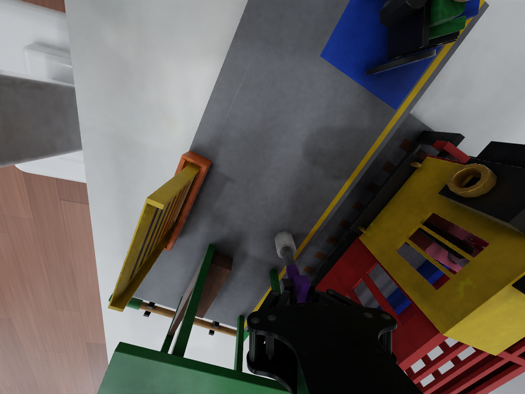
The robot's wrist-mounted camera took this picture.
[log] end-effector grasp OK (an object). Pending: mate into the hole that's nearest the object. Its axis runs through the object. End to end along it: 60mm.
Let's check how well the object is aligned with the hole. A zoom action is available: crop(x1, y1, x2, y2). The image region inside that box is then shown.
crop(240, 210, 340, 310)
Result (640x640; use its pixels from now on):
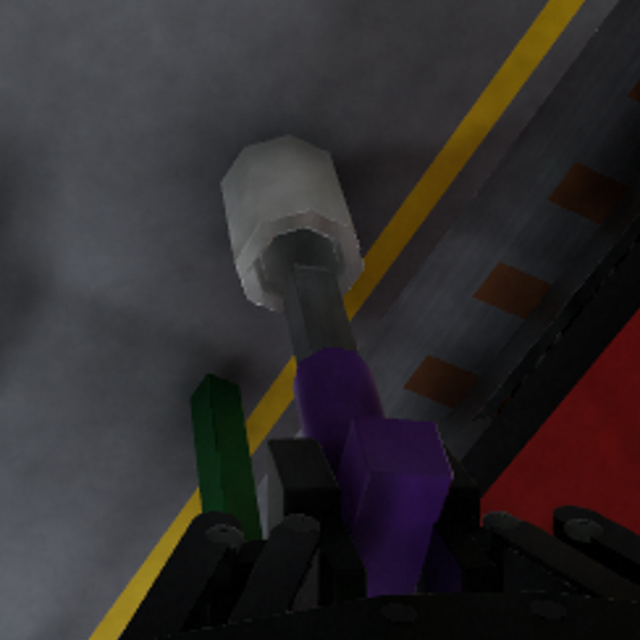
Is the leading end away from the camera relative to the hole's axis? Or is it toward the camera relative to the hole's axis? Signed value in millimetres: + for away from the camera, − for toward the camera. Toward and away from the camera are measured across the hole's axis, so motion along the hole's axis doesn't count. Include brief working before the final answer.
Leading end at [306, 278], hole at [300, 265]
Gap along the axis ≈ 0.5 mm
Pushed straight in, it lands at [305, 276]
Its miss has a component of 11.9 px away from the camera
Scale that way ≈ 4.51 px/mm
Offset = 11.9 / 4.51 = 2.6 mm
So: 2.6
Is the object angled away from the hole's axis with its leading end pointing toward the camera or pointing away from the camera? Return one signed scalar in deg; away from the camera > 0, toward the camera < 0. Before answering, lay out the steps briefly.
If it were straight, the object would be seen about 40° from end-on
It's seen about 40° from end-on
Its tail end leans 40 - 40 = 0°
So: 0
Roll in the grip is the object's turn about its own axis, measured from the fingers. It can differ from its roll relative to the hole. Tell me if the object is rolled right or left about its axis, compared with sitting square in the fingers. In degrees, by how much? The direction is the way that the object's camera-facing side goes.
Right, 7°
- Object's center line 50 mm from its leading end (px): [365, 510]
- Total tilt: 0°
